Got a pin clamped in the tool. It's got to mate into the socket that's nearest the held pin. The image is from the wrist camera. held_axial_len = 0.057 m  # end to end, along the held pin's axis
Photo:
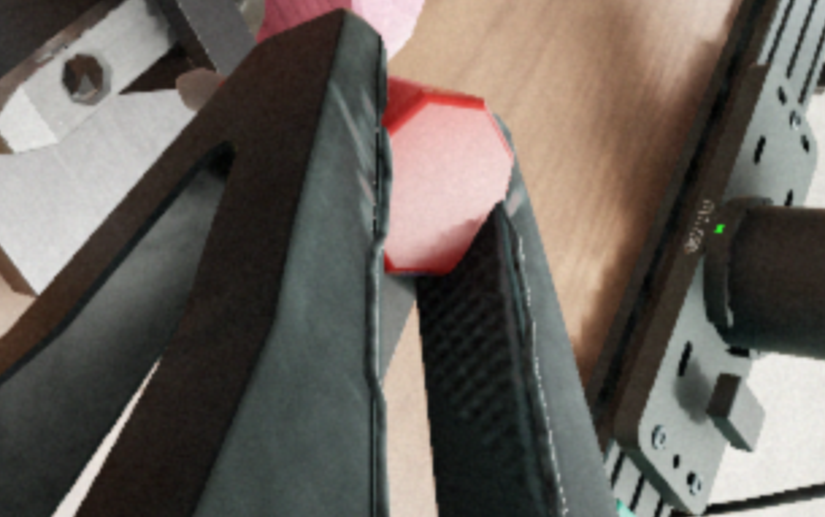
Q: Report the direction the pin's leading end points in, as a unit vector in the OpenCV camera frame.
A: [-0.41, -0.21, 0.89]

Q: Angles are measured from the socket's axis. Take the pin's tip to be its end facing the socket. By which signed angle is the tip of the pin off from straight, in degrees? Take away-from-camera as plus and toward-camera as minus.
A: +16°

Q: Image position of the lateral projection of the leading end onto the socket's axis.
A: (181, 63)

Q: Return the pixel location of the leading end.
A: (183, 83)

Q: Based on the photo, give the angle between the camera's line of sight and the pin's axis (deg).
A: 23

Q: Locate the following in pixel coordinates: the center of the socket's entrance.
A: (86, 75)

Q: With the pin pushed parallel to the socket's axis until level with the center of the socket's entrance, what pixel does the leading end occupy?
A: (88, 93)

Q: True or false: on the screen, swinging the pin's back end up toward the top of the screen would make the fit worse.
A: False

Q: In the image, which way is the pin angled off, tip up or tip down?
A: Tip up

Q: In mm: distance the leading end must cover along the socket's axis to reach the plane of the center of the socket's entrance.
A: 25.4 mm

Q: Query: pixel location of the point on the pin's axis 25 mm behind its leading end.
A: (265, 117)
